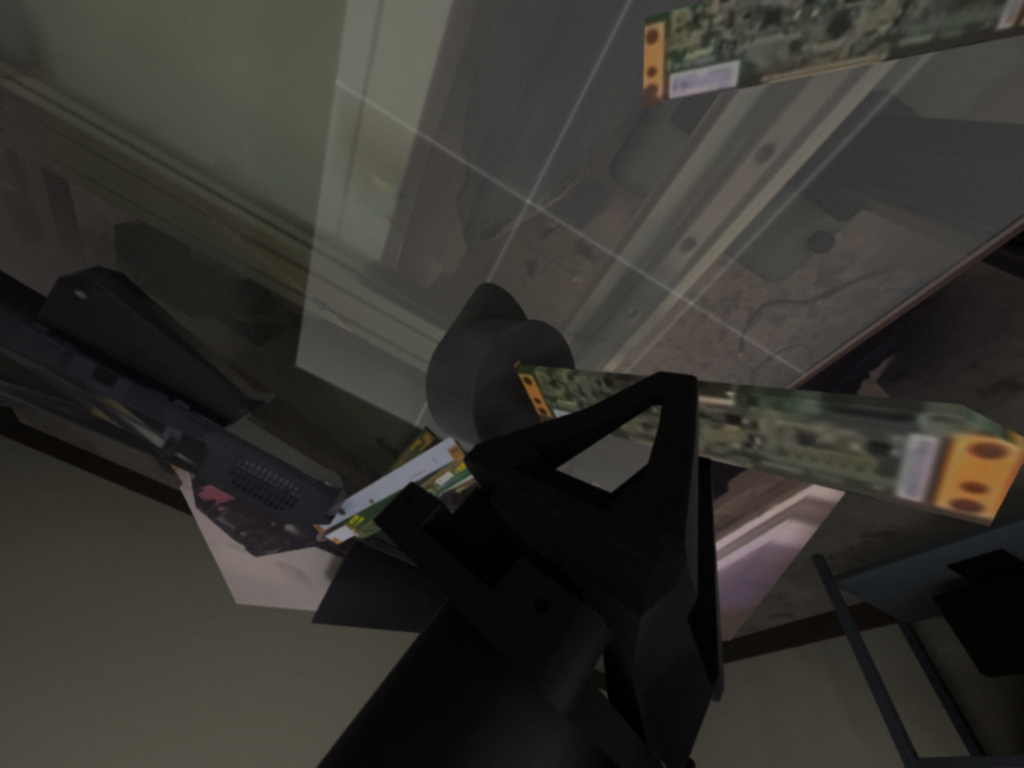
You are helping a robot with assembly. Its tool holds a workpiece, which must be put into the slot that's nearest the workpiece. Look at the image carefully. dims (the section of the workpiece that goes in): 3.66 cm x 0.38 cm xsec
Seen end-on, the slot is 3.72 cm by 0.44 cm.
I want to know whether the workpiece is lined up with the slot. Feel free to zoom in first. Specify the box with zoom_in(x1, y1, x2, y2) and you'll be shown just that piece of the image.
zoom_in(390, 210, 780, 600)
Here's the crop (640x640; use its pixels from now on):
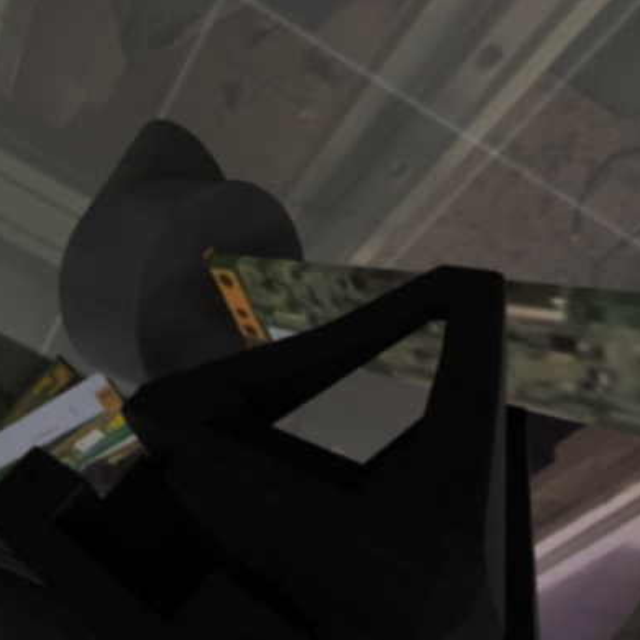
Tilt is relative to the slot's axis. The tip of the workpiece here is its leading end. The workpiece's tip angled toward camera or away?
toward
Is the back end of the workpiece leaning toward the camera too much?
No
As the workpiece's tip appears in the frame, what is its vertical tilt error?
Tip tilted down
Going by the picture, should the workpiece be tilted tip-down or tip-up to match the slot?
tip-up
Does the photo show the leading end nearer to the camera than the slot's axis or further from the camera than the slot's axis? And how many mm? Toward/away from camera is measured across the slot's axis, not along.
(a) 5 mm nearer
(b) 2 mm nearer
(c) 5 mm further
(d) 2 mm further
b
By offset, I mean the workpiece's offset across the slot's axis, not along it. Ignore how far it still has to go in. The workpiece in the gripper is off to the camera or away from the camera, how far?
To the camera, 2 mm.
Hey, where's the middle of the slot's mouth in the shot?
(231, 300)
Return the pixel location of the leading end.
(230, 299)
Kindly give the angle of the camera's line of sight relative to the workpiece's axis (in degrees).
48
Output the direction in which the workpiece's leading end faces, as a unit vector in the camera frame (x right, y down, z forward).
[-0.70, -0.11, 0.71]
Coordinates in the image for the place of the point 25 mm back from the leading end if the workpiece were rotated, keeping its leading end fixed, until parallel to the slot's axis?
(288, 312)
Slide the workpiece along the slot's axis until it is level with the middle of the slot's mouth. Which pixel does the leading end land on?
(227, 299)
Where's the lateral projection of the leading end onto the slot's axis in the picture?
(234, 300)
